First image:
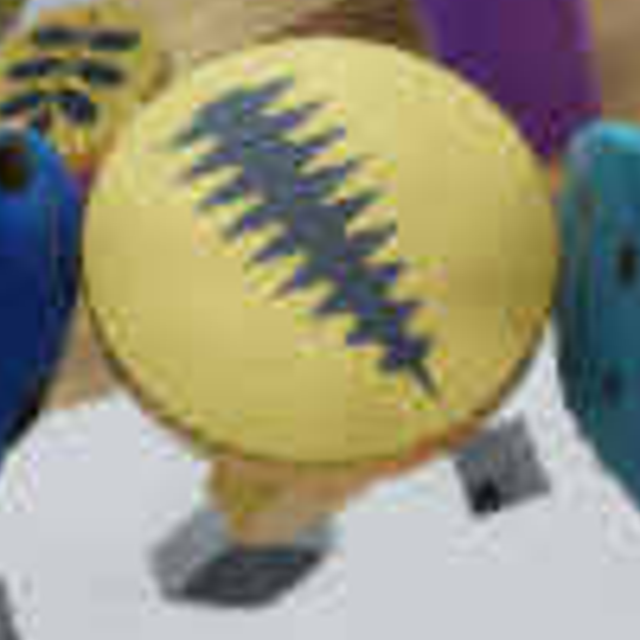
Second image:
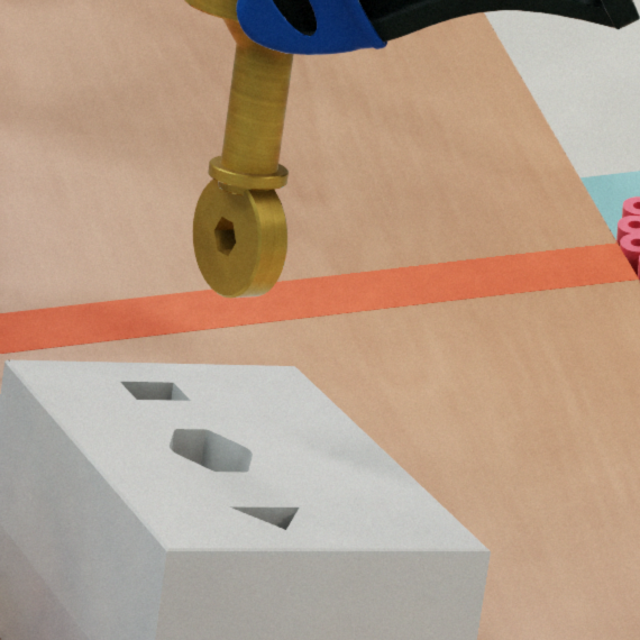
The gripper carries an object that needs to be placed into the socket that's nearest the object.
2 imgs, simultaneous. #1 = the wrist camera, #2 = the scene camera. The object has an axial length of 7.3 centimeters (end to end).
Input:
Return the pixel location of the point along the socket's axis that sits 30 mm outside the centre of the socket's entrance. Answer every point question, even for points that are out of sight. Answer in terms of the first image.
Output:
(236, 494)
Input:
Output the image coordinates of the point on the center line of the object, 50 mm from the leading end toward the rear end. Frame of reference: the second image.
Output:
(260, 82)
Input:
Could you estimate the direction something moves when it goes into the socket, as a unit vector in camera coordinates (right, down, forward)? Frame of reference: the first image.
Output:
[0.00, 0.30, 0.95]
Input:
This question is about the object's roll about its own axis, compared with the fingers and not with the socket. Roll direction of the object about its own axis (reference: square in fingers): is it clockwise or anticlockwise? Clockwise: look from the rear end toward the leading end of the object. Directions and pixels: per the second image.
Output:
Anticlockwise
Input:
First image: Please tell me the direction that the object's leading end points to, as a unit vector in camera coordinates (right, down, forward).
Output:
[0.01, 0.30, 0.95]
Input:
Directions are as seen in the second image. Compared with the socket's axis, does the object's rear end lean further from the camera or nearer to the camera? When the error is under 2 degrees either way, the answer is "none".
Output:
none
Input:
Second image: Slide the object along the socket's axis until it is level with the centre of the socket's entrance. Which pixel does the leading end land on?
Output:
(212, 435)
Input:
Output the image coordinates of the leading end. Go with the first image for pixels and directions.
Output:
(317, 488)
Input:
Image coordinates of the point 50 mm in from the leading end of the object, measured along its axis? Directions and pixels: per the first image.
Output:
(319, 341)
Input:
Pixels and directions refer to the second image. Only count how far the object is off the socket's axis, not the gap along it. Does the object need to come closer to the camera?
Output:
Yes.
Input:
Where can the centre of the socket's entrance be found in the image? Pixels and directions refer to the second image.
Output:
(211, 450)
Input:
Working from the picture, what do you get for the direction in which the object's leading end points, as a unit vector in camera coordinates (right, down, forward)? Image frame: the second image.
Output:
[-0.15, 0.95, 0.28]
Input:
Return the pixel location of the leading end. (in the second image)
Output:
(231, 294)
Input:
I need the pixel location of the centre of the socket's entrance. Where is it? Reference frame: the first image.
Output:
(244, 548)
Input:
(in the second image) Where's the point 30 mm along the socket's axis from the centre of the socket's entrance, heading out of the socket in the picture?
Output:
(228, 324)
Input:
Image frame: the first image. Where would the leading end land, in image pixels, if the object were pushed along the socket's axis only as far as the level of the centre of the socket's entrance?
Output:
(314, 551)
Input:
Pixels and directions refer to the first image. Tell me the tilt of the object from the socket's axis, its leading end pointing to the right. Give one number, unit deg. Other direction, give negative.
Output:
1
